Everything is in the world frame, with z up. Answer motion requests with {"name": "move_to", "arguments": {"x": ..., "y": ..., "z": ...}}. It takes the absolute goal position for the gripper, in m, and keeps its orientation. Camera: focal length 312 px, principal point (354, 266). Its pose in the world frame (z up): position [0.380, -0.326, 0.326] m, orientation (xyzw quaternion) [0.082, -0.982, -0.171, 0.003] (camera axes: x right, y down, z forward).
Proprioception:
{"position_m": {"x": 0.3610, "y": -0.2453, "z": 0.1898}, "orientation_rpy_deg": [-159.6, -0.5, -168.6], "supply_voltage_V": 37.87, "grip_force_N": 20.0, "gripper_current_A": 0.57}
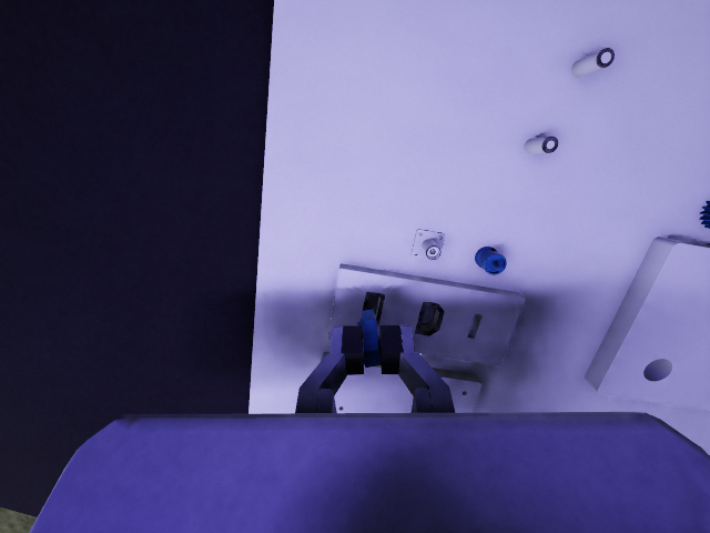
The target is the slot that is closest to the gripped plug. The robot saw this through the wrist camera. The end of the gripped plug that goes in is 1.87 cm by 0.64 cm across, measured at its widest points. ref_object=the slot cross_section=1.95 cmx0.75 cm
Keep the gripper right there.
{"name": "move_to", "arguments": {"x": 0.3610, "y": -0.2453, "z": 0.1898}}
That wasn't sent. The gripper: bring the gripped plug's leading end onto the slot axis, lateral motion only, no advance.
{"name": "move_to", "arguments": {"x": 0.3591, "y": -0.2415, "z": 0.1898}}
